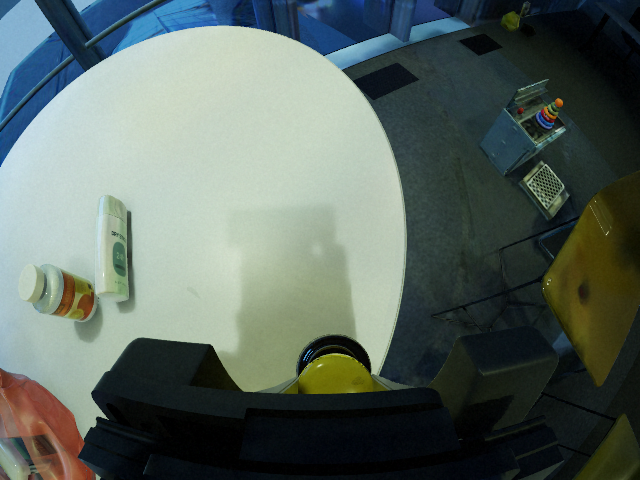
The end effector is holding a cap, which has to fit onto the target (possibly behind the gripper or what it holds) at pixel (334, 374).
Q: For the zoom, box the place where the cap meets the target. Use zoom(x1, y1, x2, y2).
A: zoom(280, 310, 420, 450)
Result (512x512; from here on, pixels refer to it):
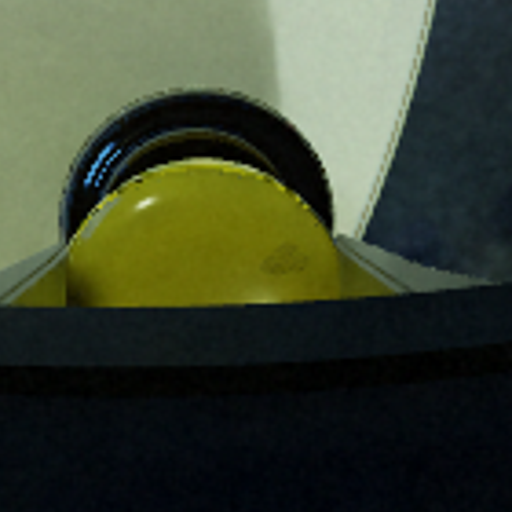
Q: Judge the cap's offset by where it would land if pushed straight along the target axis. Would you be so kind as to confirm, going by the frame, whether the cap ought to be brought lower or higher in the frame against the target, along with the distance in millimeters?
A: Higher, 7.2 mm
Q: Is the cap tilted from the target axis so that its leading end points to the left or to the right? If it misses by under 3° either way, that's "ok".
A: ok
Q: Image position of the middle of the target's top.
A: (197, 235)
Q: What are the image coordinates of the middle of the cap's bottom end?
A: (202, 286)
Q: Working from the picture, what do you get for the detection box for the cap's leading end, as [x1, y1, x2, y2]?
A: [69, 159, 334, 408]
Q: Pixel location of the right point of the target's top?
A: (299, 233)
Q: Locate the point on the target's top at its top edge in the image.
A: (197, 137)
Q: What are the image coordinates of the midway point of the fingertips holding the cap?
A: (194, 263)
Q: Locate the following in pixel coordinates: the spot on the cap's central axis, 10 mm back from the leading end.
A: (202, 301)
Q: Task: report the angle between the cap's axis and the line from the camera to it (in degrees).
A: 13°
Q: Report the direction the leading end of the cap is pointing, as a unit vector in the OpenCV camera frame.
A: [0.04, 0.28, 0.96]
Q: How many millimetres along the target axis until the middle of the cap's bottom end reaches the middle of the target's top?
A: Can't tell exactly from nearly end-on: roughly 5 to 23 mm. A look from the side would settle it.
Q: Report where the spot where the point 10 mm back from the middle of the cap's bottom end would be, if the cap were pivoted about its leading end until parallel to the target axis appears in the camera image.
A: (202, 297)
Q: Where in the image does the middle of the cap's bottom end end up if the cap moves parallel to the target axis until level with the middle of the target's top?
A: (201, 279)
